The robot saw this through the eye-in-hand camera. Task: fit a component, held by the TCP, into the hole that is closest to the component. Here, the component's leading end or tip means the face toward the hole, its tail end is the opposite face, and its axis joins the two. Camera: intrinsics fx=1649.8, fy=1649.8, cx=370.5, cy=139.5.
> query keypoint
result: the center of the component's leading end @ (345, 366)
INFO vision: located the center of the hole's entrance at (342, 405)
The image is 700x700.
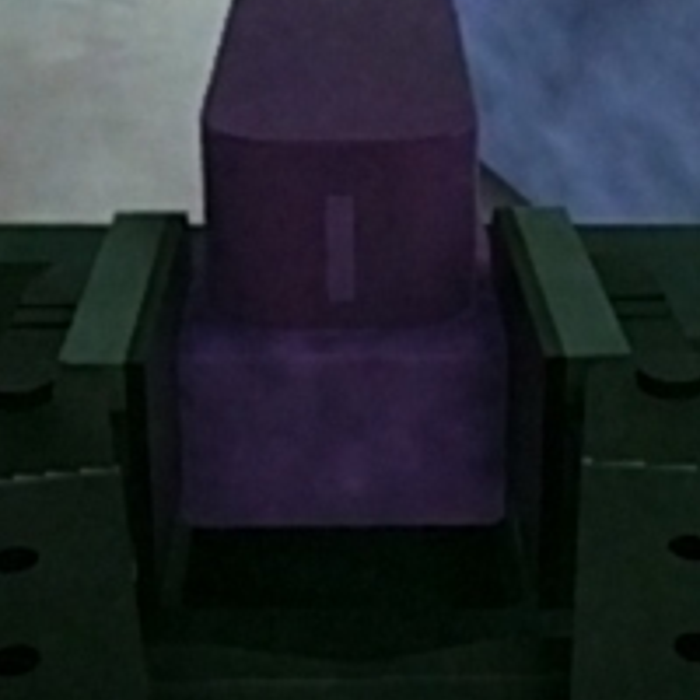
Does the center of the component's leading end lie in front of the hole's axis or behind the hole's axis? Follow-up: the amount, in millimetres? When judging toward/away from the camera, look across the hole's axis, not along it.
1.8 mm behind
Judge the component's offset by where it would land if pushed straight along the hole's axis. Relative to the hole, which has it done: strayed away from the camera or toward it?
away
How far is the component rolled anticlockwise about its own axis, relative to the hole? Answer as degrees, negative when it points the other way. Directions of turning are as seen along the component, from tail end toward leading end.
+1
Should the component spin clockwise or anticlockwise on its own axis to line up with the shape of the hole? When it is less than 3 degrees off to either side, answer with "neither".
neither
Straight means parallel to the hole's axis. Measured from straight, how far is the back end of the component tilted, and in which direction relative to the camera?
4°, away from the camera
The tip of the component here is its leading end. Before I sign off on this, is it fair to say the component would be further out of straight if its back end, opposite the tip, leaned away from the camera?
Yes
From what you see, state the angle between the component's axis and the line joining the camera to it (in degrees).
62
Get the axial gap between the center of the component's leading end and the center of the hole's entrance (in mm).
3.9
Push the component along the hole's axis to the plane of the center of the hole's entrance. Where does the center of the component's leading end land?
(345, 396)
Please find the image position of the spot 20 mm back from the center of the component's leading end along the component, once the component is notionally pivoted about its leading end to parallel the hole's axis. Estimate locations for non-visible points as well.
(344, 202)
